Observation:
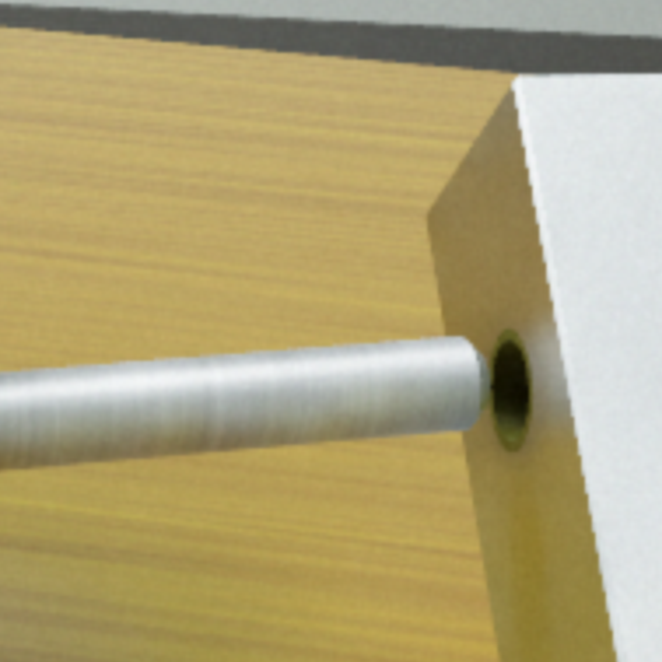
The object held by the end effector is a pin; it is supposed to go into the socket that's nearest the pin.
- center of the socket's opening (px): (510, 390)
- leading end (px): (478, 382)
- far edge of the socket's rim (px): (492, 391)
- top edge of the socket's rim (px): (508, 339)
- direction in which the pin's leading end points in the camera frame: [0.97, -0.09, 0.22]
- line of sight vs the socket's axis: 69°
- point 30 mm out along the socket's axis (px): (165, 404)
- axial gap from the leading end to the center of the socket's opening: 2.8 mm
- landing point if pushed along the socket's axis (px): (509, 380)
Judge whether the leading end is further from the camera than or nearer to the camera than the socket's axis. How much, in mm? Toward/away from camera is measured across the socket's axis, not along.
0.0 mm
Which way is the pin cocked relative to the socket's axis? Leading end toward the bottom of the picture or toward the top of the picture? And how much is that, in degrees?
2° up
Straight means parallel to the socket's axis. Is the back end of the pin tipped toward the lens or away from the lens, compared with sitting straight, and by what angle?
Toward the lens, 3°
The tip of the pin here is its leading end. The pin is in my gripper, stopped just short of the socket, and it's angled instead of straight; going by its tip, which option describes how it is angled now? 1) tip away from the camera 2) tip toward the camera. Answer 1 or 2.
1
